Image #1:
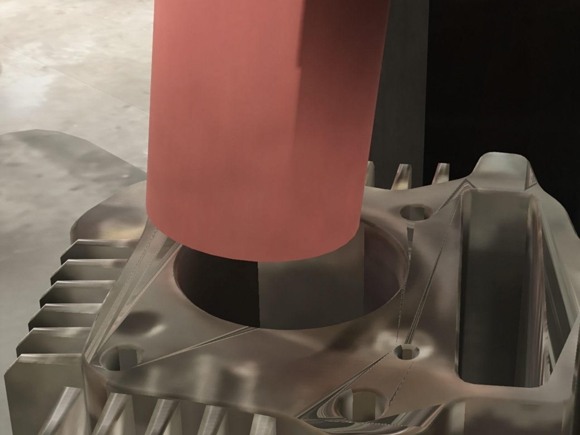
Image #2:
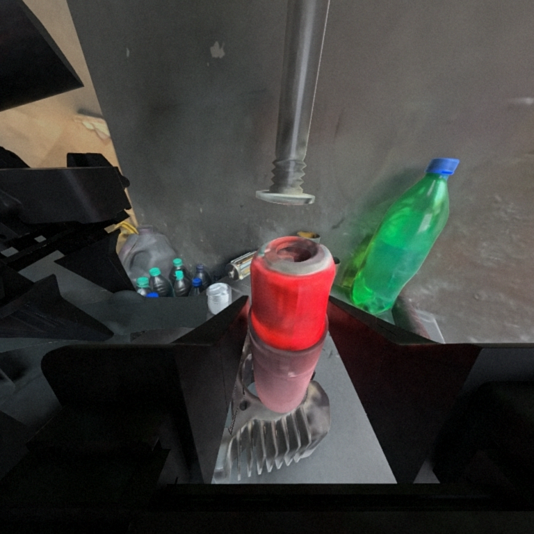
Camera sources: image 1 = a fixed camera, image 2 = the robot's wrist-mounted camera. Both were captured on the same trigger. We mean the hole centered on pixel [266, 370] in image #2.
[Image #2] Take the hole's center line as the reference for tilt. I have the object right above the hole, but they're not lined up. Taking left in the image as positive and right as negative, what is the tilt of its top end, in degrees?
3.6°
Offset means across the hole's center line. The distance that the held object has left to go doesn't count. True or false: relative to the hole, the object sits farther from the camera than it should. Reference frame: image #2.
False
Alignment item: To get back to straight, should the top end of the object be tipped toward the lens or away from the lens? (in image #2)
The top end should be tipped 6.2° away from the lens.
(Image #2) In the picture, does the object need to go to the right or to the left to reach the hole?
It needs to go to the left.
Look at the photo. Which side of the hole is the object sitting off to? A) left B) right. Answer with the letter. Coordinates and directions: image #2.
B
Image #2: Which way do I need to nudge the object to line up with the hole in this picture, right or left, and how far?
Left, 15 mm
